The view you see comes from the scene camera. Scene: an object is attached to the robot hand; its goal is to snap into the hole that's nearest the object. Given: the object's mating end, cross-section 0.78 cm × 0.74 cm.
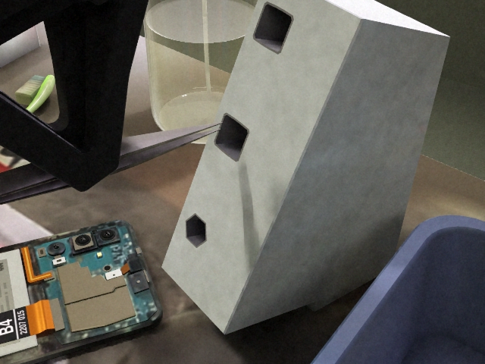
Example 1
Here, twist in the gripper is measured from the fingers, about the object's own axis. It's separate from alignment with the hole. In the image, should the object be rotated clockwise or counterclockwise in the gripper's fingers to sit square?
counterclockwise
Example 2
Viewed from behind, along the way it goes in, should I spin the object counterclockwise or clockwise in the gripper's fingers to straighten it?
counterclockwise
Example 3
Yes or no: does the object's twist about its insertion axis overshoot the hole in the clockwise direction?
Yes
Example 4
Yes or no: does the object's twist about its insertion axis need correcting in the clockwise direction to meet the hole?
No
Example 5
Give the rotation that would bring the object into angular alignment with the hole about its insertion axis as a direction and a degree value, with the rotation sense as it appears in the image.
anticlockwise 8 deg
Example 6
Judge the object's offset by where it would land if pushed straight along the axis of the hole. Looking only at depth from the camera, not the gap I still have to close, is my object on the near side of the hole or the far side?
It's on the near side.
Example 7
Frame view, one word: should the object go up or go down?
down
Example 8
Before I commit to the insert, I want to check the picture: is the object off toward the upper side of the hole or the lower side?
It's off toward the upper side in the picture.
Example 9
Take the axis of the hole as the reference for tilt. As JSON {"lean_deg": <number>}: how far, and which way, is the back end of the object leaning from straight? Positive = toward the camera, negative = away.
{"lean_deg": -6}
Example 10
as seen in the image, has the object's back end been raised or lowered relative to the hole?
it's been lowered.
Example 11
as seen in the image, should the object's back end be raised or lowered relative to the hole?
it should be raised.
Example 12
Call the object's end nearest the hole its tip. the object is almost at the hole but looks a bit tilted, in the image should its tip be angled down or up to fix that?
its tip should be angled down.
